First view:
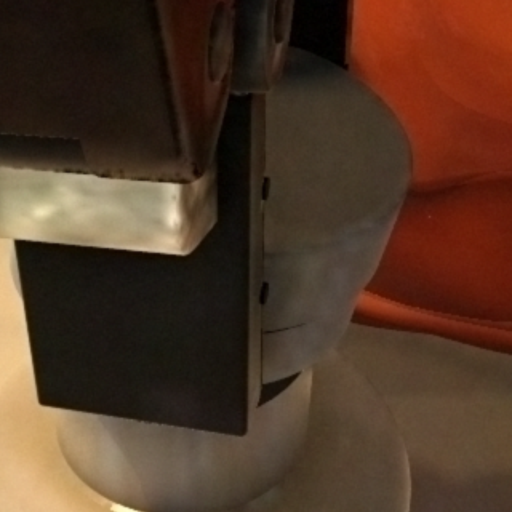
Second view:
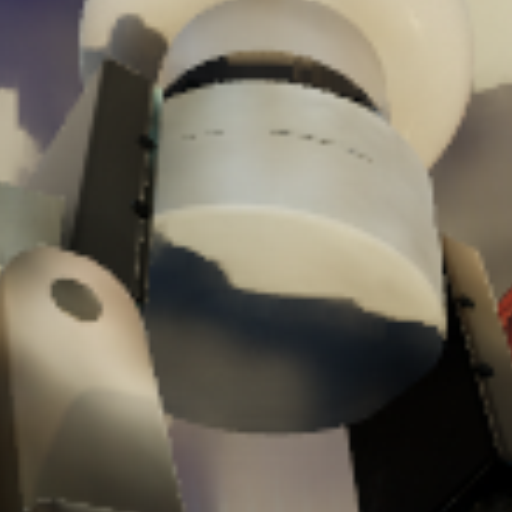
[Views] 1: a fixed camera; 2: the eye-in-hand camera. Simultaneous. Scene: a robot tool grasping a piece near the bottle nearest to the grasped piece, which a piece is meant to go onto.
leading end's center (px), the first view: (179, 265)
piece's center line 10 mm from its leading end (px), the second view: (260, 273)
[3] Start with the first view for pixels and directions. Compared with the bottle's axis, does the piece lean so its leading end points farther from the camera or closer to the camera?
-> closer
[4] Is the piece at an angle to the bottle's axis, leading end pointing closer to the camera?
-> yes
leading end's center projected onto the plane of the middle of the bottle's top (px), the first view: (180, 319)
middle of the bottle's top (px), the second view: (265, 163)
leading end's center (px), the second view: (267, 207)
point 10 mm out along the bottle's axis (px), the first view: (175, 260)
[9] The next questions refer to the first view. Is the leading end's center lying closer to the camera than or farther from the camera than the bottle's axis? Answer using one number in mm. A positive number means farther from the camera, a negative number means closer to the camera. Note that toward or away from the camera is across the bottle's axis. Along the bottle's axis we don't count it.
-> 0.8
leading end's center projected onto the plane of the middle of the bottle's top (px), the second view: (270, 167)
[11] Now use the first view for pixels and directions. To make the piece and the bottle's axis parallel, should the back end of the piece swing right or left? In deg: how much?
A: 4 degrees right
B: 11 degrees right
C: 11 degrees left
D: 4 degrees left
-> C
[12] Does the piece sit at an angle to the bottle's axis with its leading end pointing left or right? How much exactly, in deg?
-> 11 degrees left
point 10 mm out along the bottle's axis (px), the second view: (261, 210)
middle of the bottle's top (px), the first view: (176, 324)
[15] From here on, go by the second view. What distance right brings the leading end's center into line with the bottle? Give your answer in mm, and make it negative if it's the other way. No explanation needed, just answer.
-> -0.7
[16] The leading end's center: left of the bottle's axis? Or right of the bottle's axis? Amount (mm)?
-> 0.7 mm right
